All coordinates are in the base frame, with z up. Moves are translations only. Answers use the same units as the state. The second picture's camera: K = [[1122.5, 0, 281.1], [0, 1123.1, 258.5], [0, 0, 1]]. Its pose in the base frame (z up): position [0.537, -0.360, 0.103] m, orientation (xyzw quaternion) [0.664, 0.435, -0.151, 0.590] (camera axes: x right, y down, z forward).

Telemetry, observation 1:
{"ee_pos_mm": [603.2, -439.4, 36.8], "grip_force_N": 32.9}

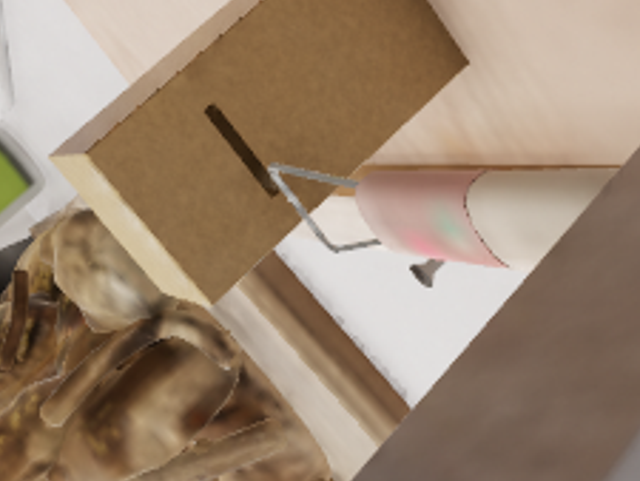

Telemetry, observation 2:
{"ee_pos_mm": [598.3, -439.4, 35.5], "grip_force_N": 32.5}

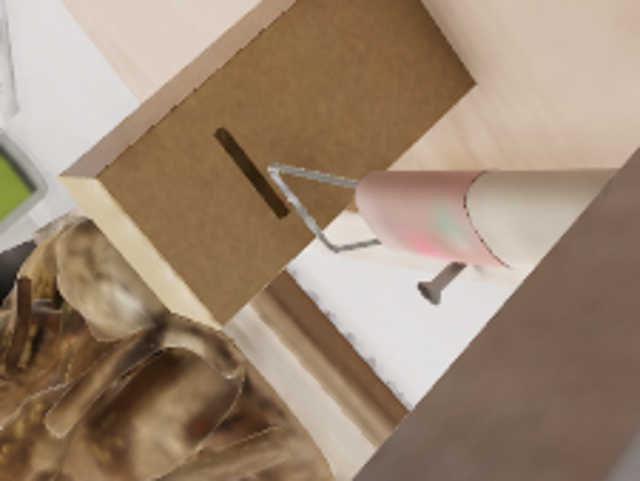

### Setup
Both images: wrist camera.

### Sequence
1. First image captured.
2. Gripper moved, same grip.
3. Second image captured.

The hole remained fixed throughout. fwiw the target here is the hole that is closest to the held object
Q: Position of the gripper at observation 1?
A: [603.2, -439.4, 36.8]
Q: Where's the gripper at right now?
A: [598.3, -439.4, 35.5]
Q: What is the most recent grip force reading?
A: 32.5 N
